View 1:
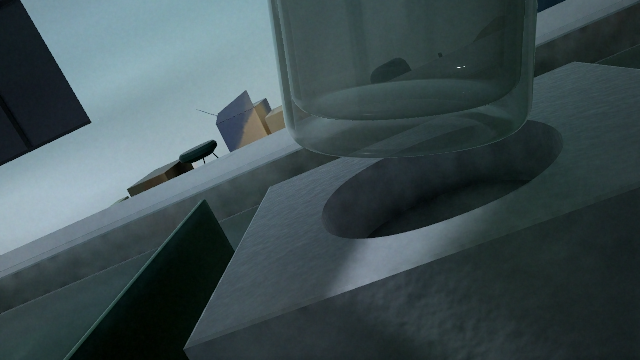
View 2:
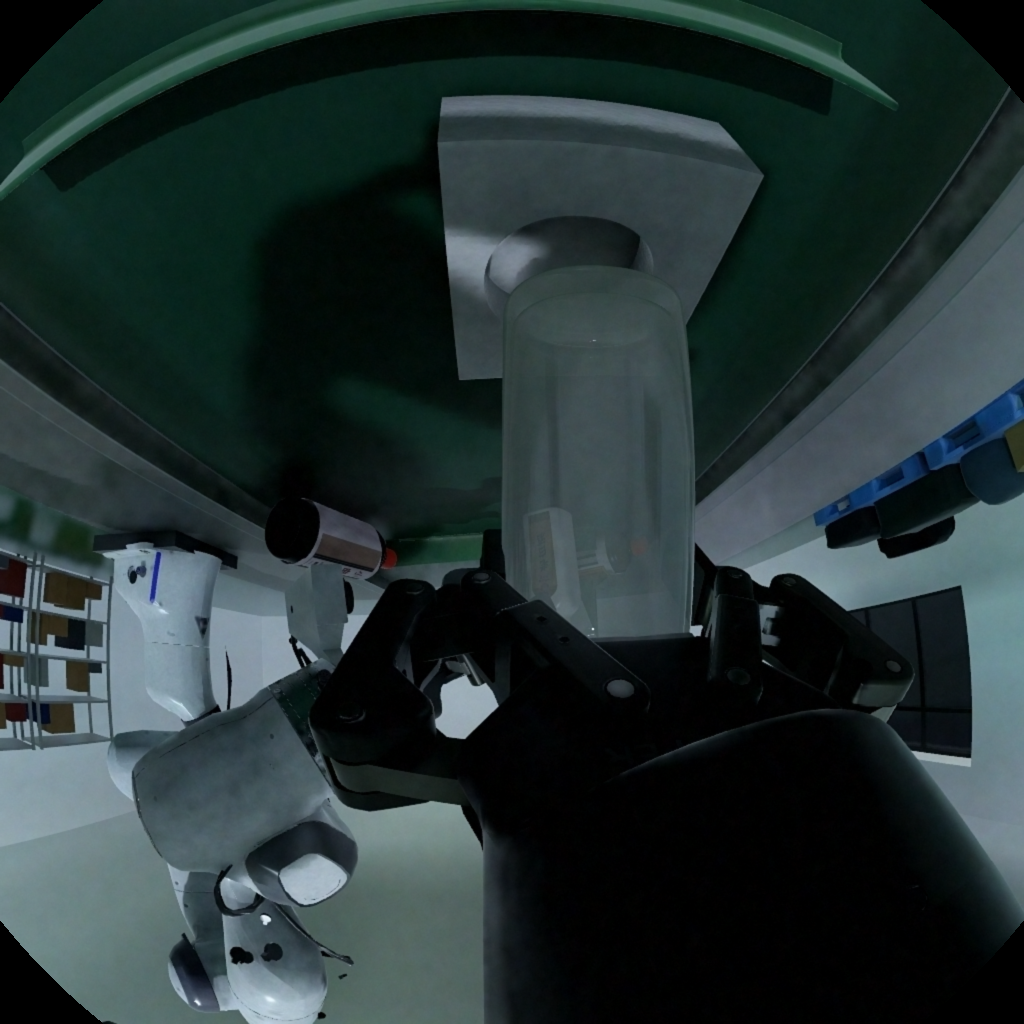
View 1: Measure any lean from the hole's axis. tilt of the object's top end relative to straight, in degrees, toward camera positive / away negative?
+3.1°

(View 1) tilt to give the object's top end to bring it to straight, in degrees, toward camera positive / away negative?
-3.1°

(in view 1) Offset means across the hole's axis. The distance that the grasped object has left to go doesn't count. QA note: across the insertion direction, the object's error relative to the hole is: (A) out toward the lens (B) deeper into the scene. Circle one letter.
B

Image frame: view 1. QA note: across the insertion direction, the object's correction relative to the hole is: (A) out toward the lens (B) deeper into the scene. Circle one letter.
A

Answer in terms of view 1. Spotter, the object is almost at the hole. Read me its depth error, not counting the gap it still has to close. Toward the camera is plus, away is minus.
-6.0 mm

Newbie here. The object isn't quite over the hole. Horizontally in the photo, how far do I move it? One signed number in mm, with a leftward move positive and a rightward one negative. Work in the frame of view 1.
-2.3 mm

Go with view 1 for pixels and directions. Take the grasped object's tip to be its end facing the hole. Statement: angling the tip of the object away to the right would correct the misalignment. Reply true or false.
true

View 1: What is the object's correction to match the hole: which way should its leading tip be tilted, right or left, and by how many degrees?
Right, 17.9 degrees
